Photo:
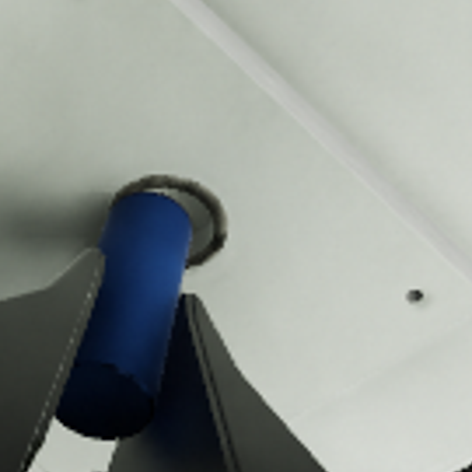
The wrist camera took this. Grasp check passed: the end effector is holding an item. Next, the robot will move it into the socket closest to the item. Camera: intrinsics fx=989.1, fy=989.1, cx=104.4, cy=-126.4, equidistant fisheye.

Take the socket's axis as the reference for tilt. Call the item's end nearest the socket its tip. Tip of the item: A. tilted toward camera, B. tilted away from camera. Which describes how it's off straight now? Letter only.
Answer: B
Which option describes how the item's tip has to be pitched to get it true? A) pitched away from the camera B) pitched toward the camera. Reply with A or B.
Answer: B
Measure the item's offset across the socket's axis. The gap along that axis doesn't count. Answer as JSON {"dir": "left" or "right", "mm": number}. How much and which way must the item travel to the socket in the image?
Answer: {"dir": "right", "mm": 3.2}
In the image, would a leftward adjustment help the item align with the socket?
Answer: No
